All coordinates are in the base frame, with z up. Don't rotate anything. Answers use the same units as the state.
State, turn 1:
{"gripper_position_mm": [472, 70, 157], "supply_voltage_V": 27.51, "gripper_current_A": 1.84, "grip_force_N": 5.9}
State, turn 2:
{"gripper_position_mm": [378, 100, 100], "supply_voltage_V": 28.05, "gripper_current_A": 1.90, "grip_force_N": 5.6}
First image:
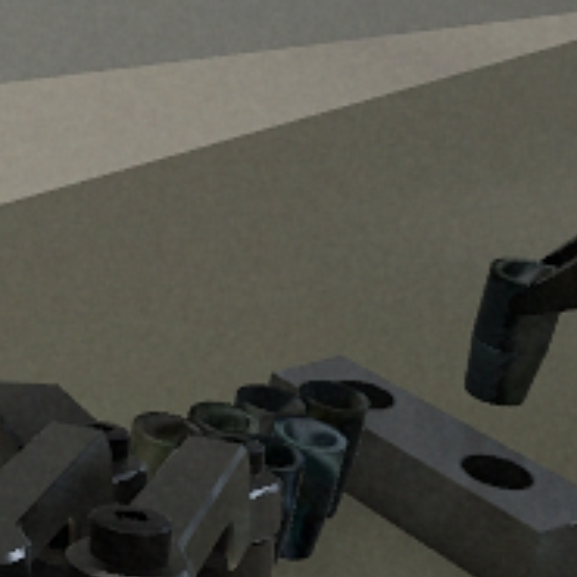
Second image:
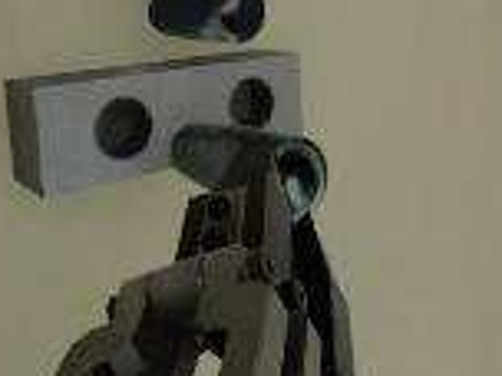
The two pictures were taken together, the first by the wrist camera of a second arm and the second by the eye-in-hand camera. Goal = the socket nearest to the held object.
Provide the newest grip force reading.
5.6 N

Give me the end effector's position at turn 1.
[472, 70, 157]

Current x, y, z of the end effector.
[378, 100, 100]

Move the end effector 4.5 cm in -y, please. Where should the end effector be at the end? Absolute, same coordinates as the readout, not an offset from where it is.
[378, 55, 100]
